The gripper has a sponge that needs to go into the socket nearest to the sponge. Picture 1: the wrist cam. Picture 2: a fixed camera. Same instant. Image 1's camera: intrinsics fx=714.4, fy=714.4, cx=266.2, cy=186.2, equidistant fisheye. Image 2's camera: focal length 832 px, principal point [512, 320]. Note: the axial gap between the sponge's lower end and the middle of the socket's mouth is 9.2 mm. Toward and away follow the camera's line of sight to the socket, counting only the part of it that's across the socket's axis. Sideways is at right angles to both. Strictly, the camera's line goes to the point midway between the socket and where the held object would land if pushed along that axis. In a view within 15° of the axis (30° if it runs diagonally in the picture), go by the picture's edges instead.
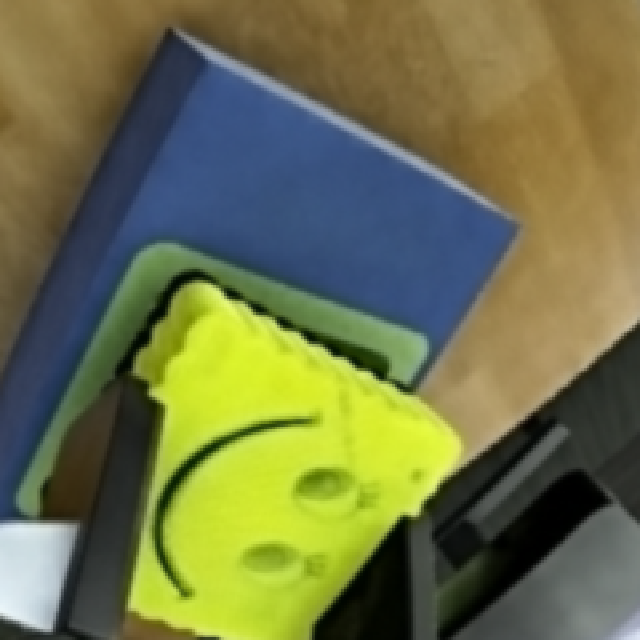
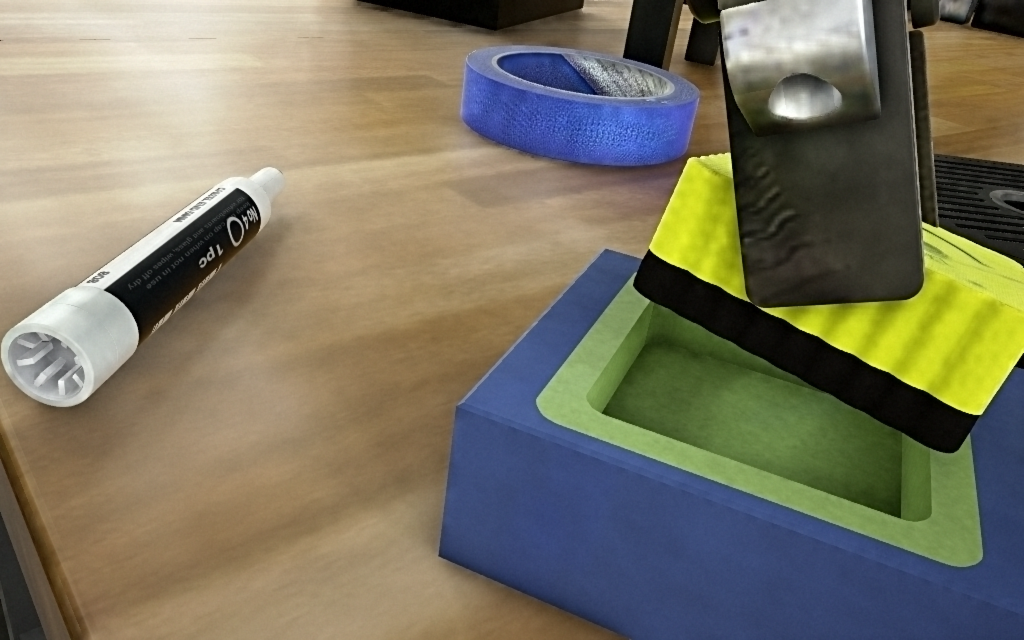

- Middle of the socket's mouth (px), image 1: [226, 433]
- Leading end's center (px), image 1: [229, 449]
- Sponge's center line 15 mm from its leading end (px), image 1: [249, 495]
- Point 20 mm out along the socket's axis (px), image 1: [258, 507]
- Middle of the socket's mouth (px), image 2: [769, 382]
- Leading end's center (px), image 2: [806, 331]
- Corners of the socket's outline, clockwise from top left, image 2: [661, 284], [926, 362], [932, 530], [578, 405]
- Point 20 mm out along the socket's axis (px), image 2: [804, 277]
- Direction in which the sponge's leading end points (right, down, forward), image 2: [-0.34, 0.86, 0.39]
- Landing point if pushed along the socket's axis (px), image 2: [790, 377]
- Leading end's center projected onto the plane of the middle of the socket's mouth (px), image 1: [215, 416]
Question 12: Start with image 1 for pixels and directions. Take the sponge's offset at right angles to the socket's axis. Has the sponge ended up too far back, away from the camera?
No
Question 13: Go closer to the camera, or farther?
Farther.
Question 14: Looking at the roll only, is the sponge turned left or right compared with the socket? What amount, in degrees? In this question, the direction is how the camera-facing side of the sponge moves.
7 degrees right
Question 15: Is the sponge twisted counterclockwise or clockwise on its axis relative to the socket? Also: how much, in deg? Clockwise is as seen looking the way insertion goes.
7 degrees clockwise
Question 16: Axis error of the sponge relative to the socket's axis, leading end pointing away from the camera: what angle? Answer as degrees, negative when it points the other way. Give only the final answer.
13
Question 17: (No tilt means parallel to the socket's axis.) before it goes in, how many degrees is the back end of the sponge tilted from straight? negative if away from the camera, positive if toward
+13°
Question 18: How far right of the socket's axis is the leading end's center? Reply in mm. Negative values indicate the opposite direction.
-0.6
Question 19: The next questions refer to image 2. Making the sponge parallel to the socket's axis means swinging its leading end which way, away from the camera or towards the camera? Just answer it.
Away
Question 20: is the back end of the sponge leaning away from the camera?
yes
